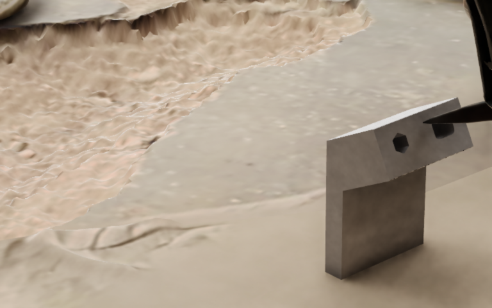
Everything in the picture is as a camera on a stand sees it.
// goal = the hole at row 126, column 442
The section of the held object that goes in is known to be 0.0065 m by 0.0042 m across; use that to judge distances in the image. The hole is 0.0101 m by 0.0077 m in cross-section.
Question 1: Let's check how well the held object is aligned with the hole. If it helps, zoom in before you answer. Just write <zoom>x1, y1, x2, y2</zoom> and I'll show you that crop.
<zoom>372, 70, 492, 190</zoom>
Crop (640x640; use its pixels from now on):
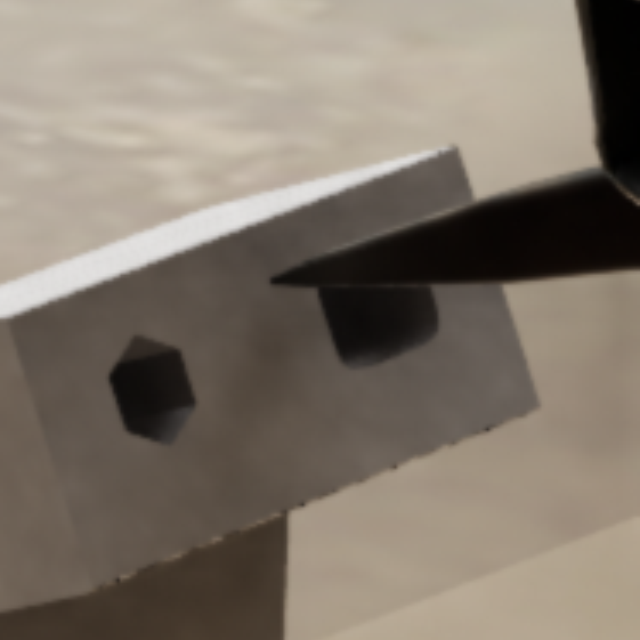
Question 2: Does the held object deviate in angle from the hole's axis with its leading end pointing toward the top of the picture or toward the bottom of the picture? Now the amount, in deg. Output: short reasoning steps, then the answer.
Leading end at (297, 270)
30 mm back along its center line: (610, 217)
If it were straight, that would be at (608, 194)
The difference has a component of 22.6 px toward the bottom of the picture
At about 15.57 px/mm, that's 22.6 / 15.57 = 1.5 mm
Its rear end leans asin(1.5 / 30) = 3° that way, so its leading end points toward the top of the picture
=> 3° up
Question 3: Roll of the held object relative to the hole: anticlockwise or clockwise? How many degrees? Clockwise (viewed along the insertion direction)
1° anticlockwise
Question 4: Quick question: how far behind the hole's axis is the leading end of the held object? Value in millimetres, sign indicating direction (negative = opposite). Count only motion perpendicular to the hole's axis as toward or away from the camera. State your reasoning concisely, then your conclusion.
Leading end at (297, 270), hole at (378, 302)
Gap along the axis ≈ 1.6 mm
Pushed straight in, it lands at (281, 274)
Its miss has a component of 87.2 px toward the viewer
Scale that way ≈ 10.92 px/mm
Offset = 87.2 / 10.92 = 8.0 mm
=> -8.0
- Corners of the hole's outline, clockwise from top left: (309, 267), (411, 228), (446, 336), (344, 377)
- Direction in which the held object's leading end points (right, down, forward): [-0.59, 0.10, 0.80]
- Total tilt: 3°
